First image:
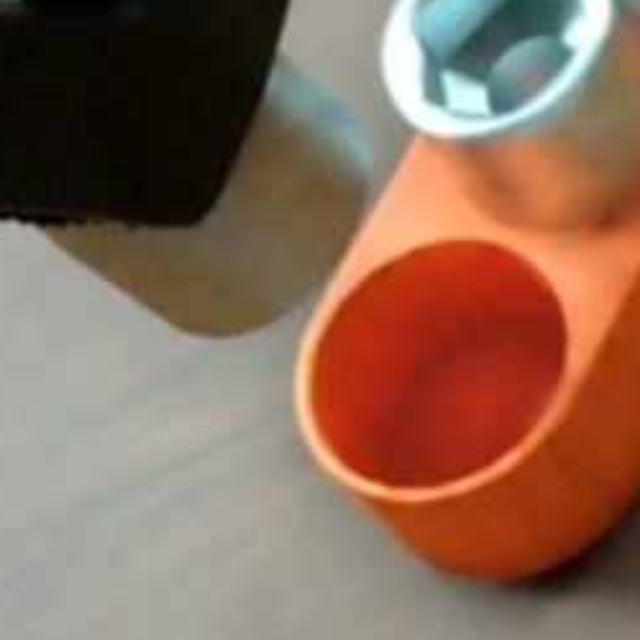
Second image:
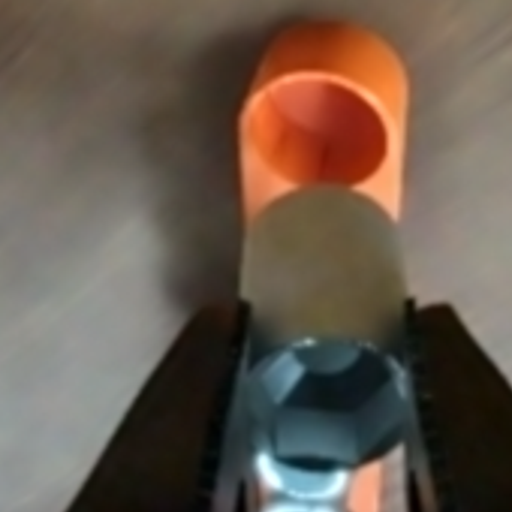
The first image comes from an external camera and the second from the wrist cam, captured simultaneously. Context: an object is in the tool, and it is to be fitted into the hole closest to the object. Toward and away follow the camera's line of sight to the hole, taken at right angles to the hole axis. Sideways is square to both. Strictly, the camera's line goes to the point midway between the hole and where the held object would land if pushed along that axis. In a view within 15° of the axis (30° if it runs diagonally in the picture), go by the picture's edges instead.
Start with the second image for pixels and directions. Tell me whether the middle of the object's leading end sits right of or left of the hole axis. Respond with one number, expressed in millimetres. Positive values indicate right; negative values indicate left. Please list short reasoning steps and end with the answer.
Leading end at (323, 246), hole at (318, 136)
Gap along the axis ≈ 17.7 mm
Pushed straight in, it lands at (347, 135)
Its miss has a component of 28.7 px right
Scale that way ≈ 8.73 px/mm
Offset = 28.7 / 8.73 = 3.3 mm
Answer: 3.3
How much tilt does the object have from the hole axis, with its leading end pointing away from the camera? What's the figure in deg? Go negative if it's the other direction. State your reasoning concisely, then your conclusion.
Leading end at (323, 246)
20 mm back along its center line: (328, 403)
If it were straight, that would be at (284, 416)
The difference has a component of 19.9 px towards the camera
At about 8.02 px/mm, that's 19.9 / 8.02 = 2.5 mm
Its rear end leans asin(2.5 / 20) = 7° that way, so its leading end points away from the camera
Answer: 7
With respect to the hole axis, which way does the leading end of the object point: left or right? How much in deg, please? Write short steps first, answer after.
Leading end at (323, 246)
20 mm back along its center line: (328, 403)
If it were straight, that would be at (284, 416)
The difference has a component of 39.0 px right
At about 12.03 px/mm, that's 39.0 / 12.03 = 3.2 mm
Its rear end leans asin(3.2 / 20) = 9° that way, so its leading end points left
Answer: 9° left
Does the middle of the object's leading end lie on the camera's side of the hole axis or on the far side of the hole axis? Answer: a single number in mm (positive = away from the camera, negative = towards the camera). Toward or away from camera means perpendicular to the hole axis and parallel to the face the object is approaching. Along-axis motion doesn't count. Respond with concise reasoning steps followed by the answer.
The second image: leading end at (323, 246), hole at (318, 136)
The first image: leading end at (259, 213), hole at (437, 363)
Let g be the gap along the axis, d the offset away from the second image's camera, and s the offset to the right in the second image
s ≈ 3.3 mm
In the second image it looks 10.3 mm out along the axis: 0.64 g + 0.77 d - 0.02 s = 10.3
In the first image it looks -1.9 mm across the axis (right is positive): 0.97 d - 0.24 s = -1.9
Solving: g = 17.6 mm, d = -1.1 mm
Answer: -1.1
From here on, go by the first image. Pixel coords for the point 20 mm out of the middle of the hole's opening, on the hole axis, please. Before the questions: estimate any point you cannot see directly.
(296, 202)
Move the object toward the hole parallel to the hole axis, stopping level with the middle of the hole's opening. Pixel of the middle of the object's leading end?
(386, 354)
